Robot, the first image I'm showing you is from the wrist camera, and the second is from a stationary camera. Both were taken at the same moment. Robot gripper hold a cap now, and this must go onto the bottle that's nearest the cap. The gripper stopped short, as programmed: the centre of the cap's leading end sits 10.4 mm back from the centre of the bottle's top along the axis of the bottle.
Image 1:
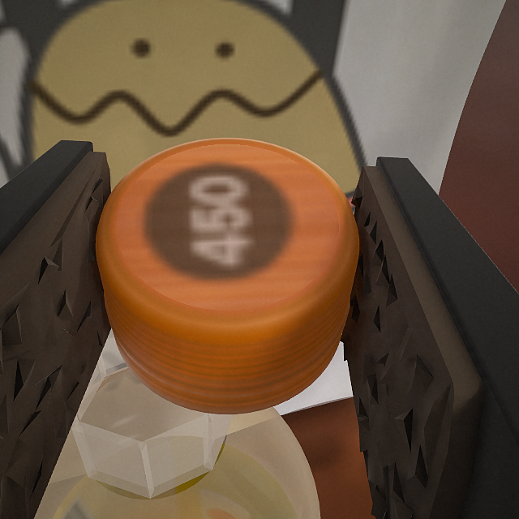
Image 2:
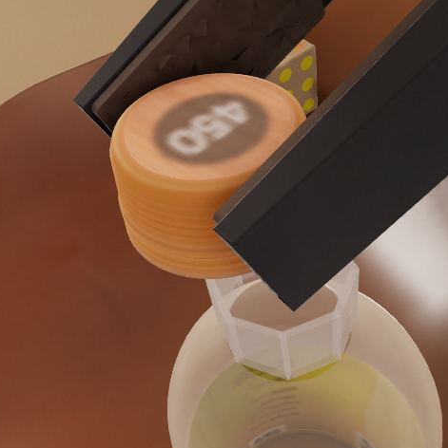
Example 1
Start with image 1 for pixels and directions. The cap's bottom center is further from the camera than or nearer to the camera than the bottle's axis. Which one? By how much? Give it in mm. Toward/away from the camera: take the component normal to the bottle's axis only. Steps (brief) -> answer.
Image 1: bottom at [229, 308], bottle at [145, 367]
Image 2: bottom at [214, 210], bottle at [279, 274]
Let g be the gap along the axis, d the offset away from image 1's camera, and s the offset to the right in image 1
s ≈ 12.4 mm
In image 1 it looks 6.0 mm out along the axis: 0.56 g + 0.82 d - 0.1 s = 6.0
In image 2 it looks 12.4 mm out along the axis: 0.59 g - 0.56 d + 0.58 s = 12.4
Solving: g = 10.4 mm, d = 1.7 mm
Answer: further, 1.7 mm

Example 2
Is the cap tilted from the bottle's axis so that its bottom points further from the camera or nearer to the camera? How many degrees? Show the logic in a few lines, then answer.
Bottom at [229, 308]
10 mm back along its center line: [228, 264]
If it were straight, that would be at [230, 259]
The difference has a component of 5.3 px nearer to the camera
At about 5.76 px/mm, that's 5.3 / 5.76 = 0.9 mm
Its back end leans asin(0.9 / 10) = 5° that way, so its bottom points further from the camera
Answer: further, 5°

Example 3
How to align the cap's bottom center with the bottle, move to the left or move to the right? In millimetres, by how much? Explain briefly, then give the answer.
Bottom at [229, 308], bottle at [145, 367]
Gap along the axis ≈ 10.4 mm
Pushed straight on, it lands at [227, 352]
Its miss has a component of 83.5 px to the right
Scale that way ≈ 6.75 px/mm
Offset = 83.5 / 6.75 = 12.4 mm
Answer: left, 12.4 mm
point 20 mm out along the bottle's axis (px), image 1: [131, 276]
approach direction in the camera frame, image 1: [-0.05, 0.69, 0.72]
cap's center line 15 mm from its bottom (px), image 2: [207, 143]
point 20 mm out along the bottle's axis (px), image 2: [269, 197]
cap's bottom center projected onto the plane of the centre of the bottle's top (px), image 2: [223, 247]

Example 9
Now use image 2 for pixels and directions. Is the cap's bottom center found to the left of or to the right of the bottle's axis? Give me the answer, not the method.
left

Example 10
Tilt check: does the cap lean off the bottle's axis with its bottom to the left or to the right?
left

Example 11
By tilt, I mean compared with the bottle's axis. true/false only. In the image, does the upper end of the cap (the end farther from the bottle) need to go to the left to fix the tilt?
true
